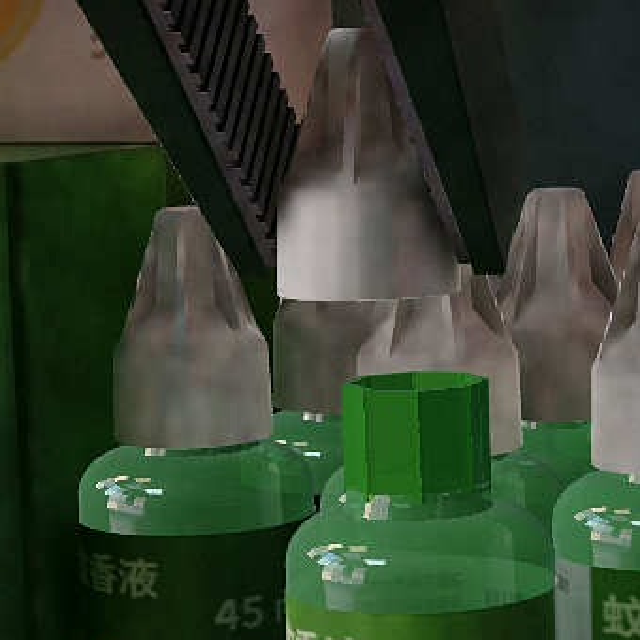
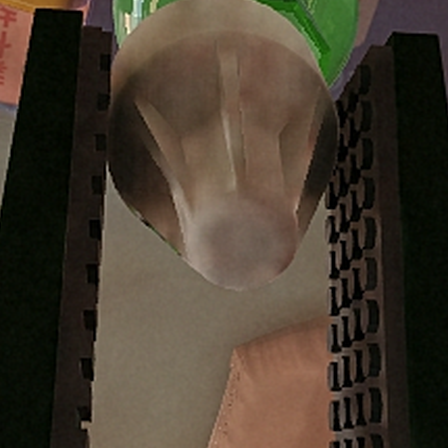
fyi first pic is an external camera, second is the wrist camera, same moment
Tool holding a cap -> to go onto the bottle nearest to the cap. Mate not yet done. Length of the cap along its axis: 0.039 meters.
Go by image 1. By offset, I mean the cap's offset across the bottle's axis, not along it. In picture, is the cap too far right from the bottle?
No

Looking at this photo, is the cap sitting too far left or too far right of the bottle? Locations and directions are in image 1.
It's sitting too far left.

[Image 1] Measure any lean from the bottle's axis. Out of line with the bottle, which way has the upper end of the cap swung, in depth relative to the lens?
Away from the lens

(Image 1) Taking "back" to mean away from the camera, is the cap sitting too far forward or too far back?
too far back

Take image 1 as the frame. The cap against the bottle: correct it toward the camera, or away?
toward the camera
